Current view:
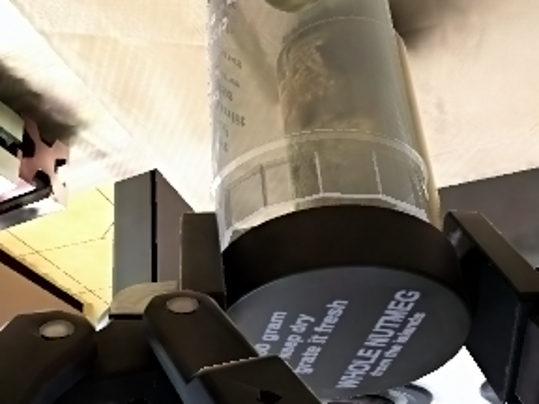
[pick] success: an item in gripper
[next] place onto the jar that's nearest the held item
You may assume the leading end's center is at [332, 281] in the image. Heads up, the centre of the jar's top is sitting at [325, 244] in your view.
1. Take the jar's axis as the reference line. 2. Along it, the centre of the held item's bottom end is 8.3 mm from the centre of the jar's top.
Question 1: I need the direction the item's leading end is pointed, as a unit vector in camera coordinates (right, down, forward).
[0.00, -0.73, 0.69]

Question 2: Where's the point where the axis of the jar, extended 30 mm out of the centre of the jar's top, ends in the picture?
[344, 389]

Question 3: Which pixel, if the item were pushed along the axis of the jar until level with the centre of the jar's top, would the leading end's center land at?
[327, 244]

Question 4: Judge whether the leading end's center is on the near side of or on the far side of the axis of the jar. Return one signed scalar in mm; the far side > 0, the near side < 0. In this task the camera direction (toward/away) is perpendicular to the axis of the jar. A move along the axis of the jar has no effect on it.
0.4

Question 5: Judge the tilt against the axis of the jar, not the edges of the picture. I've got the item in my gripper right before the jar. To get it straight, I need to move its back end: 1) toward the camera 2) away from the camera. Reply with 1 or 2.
2

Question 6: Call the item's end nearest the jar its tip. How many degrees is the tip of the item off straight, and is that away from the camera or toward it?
11°, away from the camera
